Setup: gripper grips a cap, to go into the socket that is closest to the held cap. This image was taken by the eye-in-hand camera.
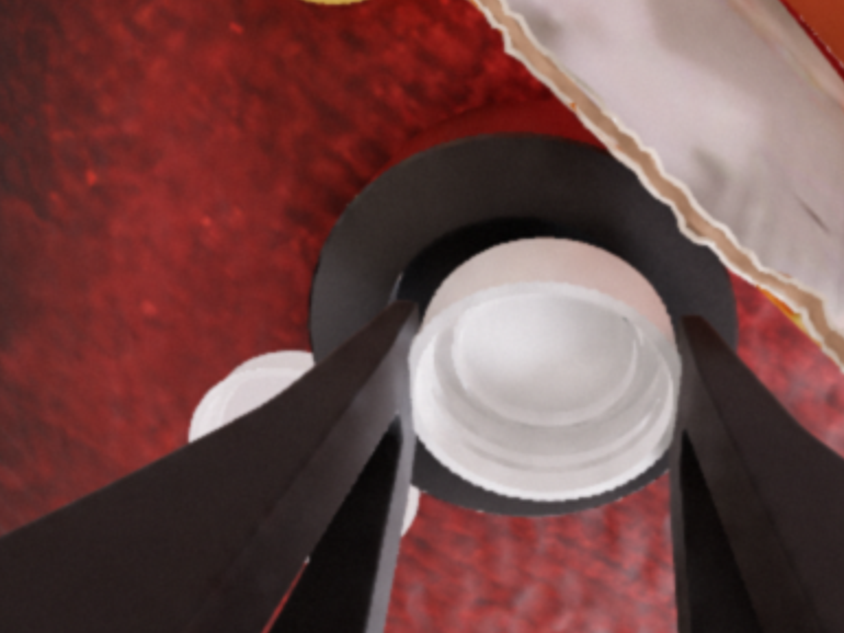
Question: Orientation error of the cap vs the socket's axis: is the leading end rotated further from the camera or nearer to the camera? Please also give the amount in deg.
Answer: 9 deg nearer

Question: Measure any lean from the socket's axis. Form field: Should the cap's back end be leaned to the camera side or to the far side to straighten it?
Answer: The back end should be leaned 9° to the camera side.

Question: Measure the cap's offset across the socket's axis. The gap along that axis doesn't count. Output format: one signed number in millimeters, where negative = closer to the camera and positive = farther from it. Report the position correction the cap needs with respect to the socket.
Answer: 2.9

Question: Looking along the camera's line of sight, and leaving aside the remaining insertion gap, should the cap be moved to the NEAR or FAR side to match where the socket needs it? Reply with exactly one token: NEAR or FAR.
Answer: FAR

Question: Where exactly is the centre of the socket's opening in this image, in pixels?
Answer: (519, 346)

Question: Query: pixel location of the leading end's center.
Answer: (548, 340)

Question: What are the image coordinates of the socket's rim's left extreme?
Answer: (383, 325)

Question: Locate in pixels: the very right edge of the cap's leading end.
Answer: (669, 352)

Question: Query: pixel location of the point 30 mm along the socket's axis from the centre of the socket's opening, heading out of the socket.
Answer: (500, 461)

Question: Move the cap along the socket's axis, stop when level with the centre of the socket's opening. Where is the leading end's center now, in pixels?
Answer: (549, 331)
